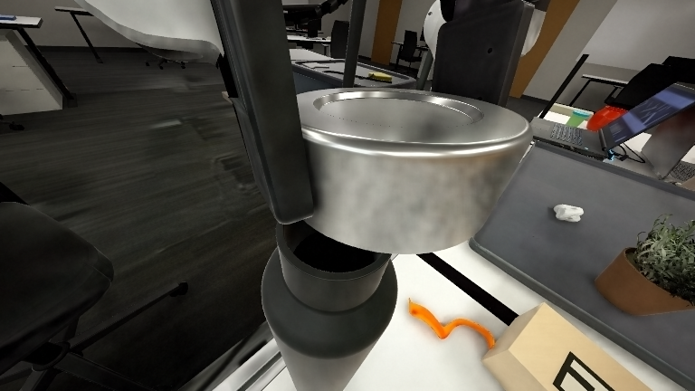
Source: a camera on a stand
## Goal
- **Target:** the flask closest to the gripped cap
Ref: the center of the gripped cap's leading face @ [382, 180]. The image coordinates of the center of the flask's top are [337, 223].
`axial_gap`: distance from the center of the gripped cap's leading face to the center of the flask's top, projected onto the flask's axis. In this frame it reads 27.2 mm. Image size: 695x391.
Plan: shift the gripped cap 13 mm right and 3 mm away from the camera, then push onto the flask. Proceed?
Not yet. That move goes the wrong way. Tilt the gripped cap's tail end 5° right and 4° towards the camera, pivoting on its lower end. Shift the gripped cap 13 mm left and 3 mm away from the camera. Then push it straight on.
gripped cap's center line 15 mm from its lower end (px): [389, 131]
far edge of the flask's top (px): [347, 187]
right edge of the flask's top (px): [397, 235]
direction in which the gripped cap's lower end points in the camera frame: [-0.03, 0.82, 0.58]
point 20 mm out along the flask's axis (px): [341, 185]
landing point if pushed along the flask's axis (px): [367, 236]
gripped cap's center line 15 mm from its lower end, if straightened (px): [394, 133]
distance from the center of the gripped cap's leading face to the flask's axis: 13 mm
